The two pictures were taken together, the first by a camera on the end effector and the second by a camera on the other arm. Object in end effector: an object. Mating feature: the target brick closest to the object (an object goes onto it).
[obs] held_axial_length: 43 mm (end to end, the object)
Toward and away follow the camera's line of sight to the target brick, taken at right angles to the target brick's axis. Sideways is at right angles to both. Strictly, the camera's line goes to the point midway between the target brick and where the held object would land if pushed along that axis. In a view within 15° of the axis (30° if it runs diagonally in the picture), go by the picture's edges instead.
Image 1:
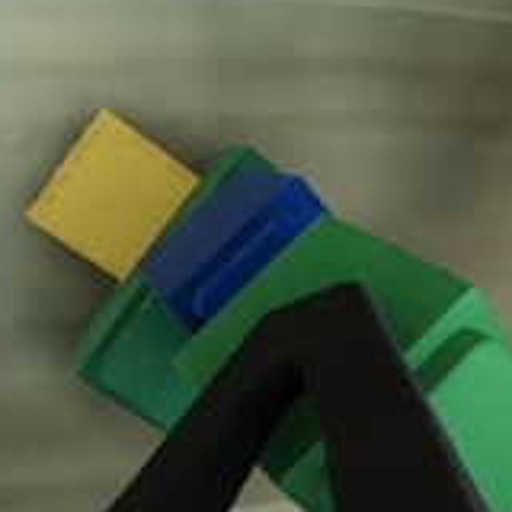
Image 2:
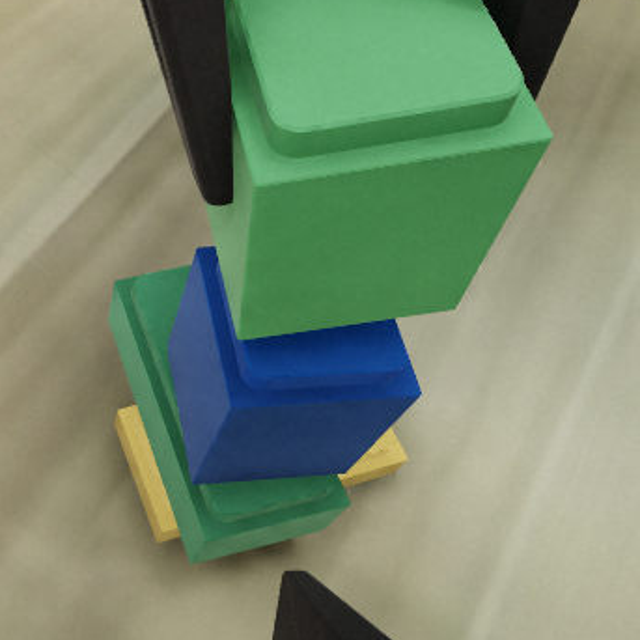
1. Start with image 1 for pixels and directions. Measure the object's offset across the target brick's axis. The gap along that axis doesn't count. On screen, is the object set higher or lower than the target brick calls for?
lower
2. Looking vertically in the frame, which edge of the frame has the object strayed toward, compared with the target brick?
The bottom edge
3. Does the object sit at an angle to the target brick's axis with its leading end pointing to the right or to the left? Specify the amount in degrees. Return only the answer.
6.6 degrees left
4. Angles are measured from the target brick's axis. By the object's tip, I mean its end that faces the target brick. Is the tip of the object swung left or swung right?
It's swung left.
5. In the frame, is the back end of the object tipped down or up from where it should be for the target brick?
down
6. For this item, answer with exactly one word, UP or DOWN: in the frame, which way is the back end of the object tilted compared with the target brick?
DOWN
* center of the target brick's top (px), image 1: (298, 307)
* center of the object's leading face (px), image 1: (304, 348)
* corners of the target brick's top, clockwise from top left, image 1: (190, 307), (307, 197), (398, 308), (291, 412)
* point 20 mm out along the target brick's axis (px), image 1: (341, 335)
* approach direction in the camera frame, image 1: [-0.40, -0.30, 0.87]
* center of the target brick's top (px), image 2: (311, 302)
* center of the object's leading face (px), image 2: (317, 240)
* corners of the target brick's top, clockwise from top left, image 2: (217, 242), (366, 233), (415, 369), (250, 379)
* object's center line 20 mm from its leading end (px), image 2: (336, 158)
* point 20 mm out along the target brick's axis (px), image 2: (351, 231)
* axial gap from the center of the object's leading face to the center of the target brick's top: 11.3 mm
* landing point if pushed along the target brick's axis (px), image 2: (297, 279)
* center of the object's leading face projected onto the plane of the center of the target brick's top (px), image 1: (283, 331)
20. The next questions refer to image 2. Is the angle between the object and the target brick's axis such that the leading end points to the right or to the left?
right
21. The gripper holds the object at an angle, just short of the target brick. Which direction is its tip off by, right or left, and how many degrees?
Right, 7.4 degrees
